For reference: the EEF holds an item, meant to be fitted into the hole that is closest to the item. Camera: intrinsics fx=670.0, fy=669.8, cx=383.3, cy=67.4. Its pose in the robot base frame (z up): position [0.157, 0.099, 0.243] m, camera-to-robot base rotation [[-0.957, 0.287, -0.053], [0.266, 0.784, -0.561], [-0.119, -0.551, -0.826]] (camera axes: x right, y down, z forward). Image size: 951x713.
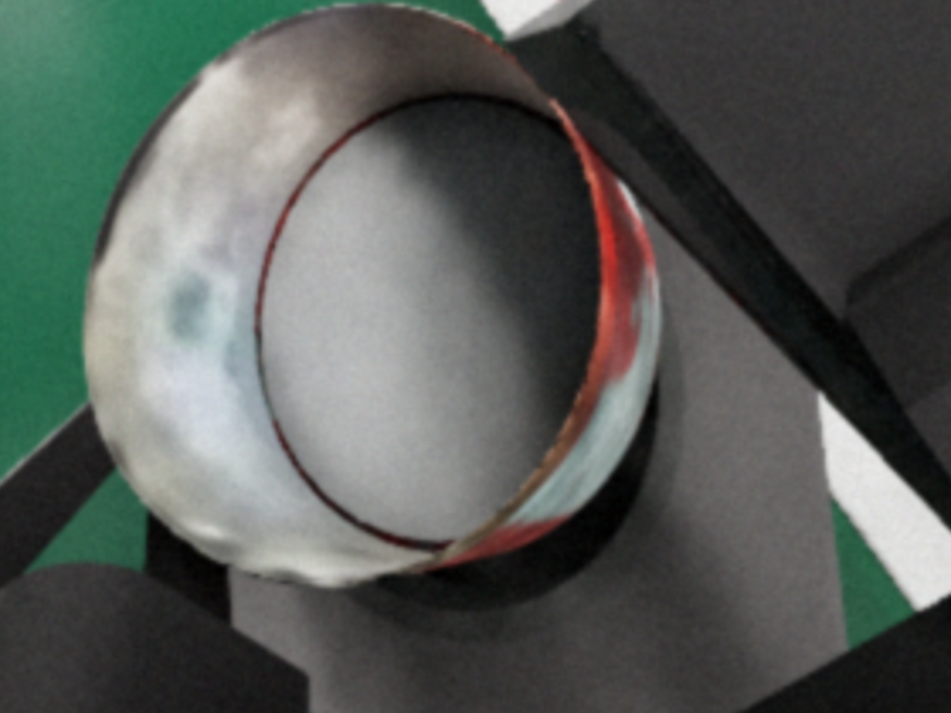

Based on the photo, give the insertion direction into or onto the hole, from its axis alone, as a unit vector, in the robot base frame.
[-0.33, 0.00, -0.94]
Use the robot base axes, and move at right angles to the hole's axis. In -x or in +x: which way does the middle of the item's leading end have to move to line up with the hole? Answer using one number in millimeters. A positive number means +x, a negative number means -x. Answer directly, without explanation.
7.1
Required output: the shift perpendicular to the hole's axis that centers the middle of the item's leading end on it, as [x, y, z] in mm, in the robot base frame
[7.1, 7.9, -2.5]
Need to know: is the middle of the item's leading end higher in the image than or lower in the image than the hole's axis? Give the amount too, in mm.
10.9 mm higher
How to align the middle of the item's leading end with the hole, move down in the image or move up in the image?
down
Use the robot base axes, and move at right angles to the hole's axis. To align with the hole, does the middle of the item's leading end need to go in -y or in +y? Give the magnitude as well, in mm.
7.9 mm +y
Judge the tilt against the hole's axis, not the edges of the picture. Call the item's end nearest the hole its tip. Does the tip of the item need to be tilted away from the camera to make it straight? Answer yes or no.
yes
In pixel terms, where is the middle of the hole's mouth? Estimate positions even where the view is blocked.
(437, 353)
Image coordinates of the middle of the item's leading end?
(428, 290)
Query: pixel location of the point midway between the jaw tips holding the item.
(344, 225)
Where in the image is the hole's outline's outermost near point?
(656, 430)
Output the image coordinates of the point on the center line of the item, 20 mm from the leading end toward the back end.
(373, 268)
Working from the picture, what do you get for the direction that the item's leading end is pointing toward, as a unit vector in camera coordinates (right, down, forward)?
[0.52, 0.43, 0.74]
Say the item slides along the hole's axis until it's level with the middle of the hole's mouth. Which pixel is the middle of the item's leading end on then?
(457, 302)
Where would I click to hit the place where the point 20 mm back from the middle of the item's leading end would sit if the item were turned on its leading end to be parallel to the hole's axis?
(383, 271)
